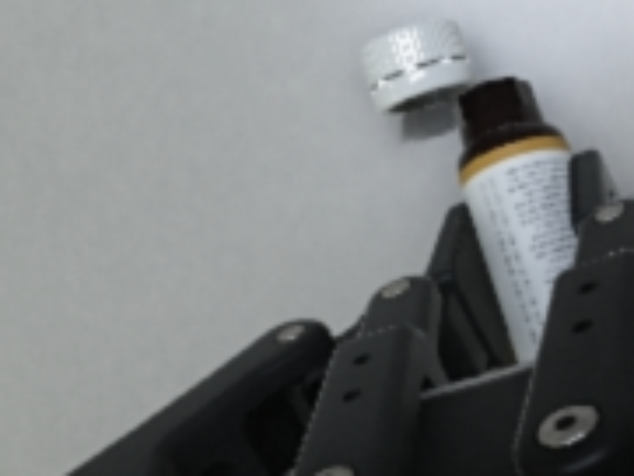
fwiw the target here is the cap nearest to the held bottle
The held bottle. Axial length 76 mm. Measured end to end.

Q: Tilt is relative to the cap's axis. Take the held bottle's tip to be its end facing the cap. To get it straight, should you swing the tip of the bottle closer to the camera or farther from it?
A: closer
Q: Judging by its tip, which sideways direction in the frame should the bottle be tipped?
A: Left
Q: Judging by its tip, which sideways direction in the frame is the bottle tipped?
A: Right
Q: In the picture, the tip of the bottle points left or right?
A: right
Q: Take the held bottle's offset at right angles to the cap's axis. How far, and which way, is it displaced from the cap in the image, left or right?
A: 13 mm right
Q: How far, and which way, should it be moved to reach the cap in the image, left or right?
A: 13 mm left
